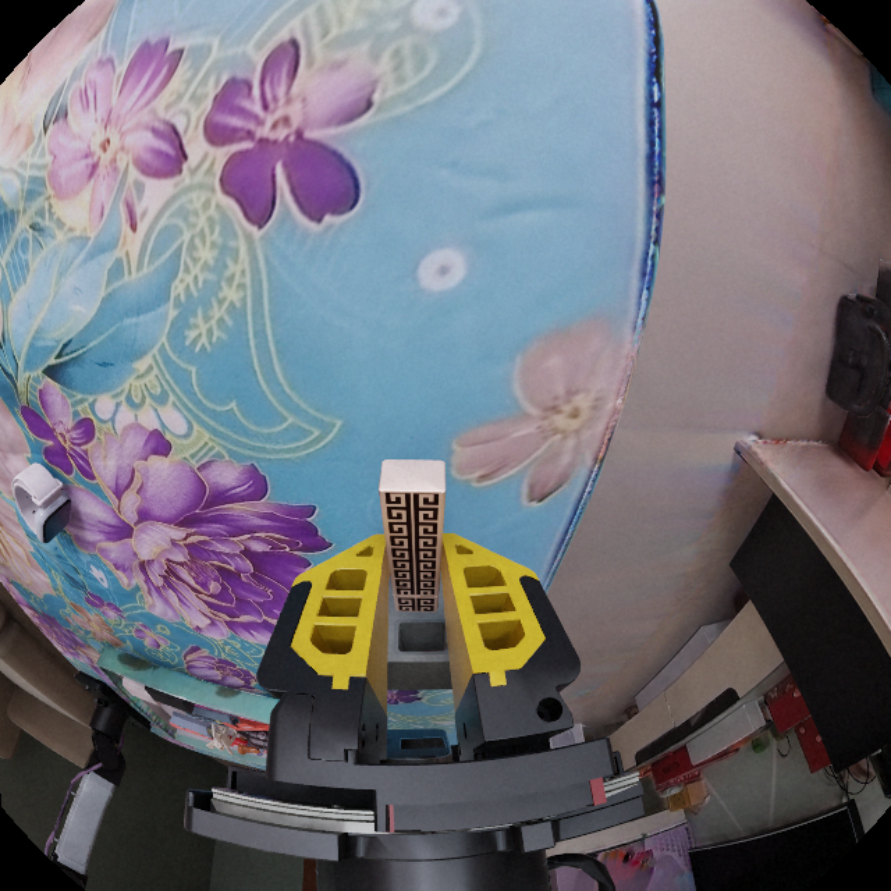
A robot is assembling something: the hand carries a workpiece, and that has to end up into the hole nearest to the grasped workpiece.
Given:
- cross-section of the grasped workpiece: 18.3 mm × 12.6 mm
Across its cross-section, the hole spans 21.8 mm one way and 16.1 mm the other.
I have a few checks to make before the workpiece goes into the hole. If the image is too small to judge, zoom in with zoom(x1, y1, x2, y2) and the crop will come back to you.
zoom(330, 460, 540, 670)
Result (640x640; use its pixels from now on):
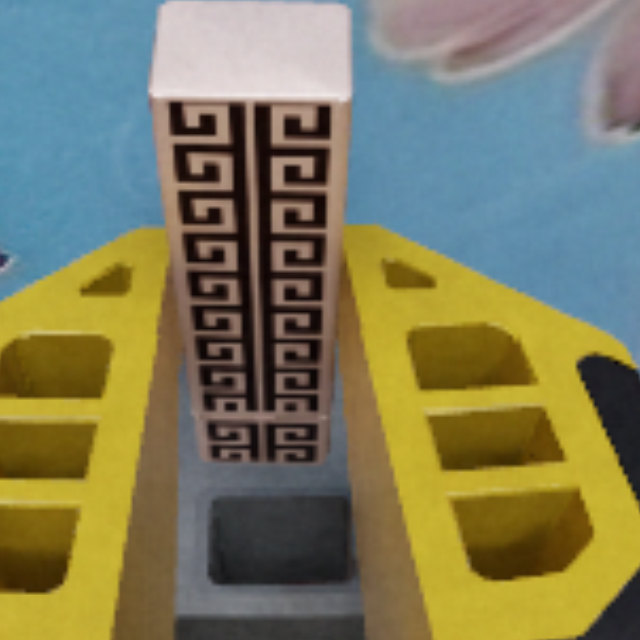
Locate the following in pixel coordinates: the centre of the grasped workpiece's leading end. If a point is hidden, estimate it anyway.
(263, 428)
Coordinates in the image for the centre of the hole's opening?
(280, 539)
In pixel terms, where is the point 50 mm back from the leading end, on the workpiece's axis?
(255, 233)
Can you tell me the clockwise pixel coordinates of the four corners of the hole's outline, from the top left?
(210, 496), (350, 495), (355, 583), (207, 585)
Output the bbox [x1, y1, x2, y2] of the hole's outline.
[207, 495, 355, 585]
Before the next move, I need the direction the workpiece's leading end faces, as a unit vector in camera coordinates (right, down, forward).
[-0.04, 0.74, 0.67]
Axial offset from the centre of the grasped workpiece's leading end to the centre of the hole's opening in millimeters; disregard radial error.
20.1 mm
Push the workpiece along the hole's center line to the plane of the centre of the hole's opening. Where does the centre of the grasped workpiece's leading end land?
(267, 501)
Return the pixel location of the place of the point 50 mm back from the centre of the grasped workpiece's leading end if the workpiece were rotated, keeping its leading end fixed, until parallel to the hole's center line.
(250, 176)
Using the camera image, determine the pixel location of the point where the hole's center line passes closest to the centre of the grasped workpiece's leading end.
(277, 469)
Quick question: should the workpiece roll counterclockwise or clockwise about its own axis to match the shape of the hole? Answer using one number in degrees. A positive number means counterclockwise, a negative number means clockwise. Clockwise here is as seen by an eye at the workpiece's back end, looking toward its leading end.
+1
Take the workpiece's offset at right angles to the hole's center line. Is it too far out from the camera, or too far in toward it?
Too far out from the camera, 7.3 mm.
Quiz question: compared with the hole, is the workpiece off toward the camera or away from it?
Away from it
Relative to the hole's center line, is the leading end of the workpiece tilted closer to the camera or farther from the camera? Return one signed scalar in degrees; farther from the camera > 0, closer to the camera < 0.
+10
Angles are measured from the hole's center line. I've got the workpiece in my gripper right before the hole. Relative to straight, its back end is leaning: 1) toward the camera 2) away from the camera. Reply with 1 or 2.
1
